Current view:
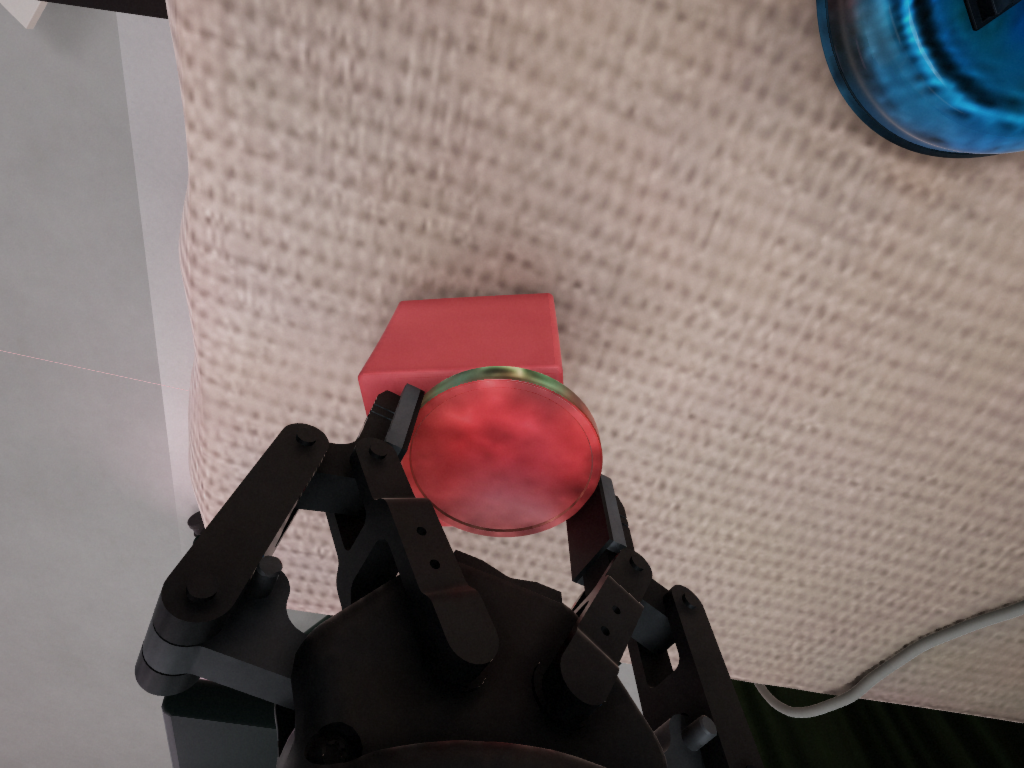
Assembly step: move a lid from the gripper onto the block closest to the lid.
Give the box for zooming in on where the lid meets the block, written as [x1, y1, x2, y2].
[190, 190, 660, 660]
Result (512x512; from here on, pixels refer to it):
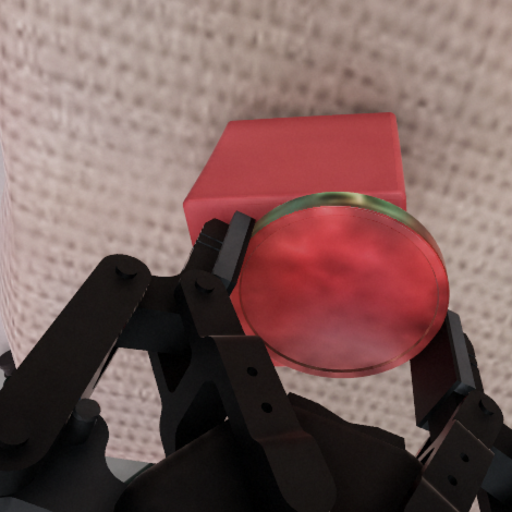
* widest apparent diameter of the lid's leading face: 213 px
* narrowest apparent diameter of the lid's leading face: 170 px
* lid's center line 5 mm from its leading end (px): [339, 293]
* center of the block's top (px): [304, 289]
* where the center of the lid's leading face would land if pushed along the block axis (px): [340, 280]
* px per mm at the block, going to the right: 2.9
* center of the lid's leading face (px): [339, 284]

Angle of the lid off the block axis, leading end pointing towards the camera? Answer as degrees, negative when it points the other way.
0.8

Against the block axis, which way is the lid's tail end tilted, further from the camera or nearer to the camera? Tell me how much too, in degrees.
further, 0.8°
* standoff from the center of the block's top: 2.3 mm
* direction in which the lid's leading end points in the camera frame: [0.03, -0.51, 0.86]

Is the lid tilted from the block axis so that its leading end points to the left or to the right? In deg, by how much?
right, 0.7°

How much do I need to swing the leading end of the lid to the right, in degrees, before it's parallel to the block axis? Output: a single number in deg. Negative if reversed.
-0.7
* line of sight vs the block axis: 37.9°

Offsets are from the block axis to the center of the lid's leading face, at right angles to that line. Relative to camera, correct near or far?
Far
